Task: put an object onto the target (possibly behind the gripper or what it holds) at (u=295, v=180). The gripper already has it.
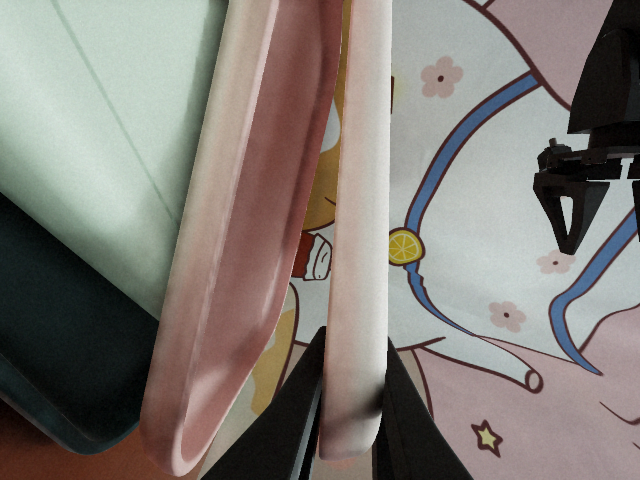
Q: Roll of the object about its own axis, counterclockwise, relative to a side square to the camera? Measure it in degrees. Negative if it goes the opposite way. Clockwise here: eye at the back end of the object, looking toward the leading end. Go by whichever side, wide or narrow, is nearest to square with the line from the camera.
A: -29

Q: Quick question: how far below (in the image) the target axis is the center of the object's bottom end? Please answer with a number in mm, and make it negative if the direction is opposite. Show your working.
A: Leading end at [341, 188], target at [295, 180]
Gap along the axis ≈ 26.6 mm
Pushed straight on, it lands at [299, 178]
Its miss has a component of 3.2 px up in the image
Scale that way ≈ 1.7 px/mm
Offset = 3.2 / 1.7 = 1.9 mm
Answer: -1.9

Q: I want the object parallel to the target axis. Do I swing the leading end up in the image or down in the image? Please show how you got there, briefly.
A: Leading end at [341, 188]
10 mm back along its center line: [357, 189]
If it were straight, that would be at [356, 192]
The difference has a component of 2.9 px up in the image
At about 1.65 px/mm, that's 2.9 / 1.65 = 1.8 mm
Its back end leans asin(1.8 / 10) = 10° that way, so its leading end points down in the image
Answer: Up

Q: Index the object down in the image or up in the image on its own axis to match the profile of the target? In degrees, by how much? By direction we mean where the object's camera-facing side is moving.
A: Down, 20°

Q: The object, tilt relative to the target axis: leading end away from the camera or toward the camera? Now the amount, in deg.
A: 0°
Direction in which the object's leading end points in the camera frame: [-0.99, -0.07, 0.08]
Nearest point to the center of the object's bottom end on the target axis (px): [340, 191]
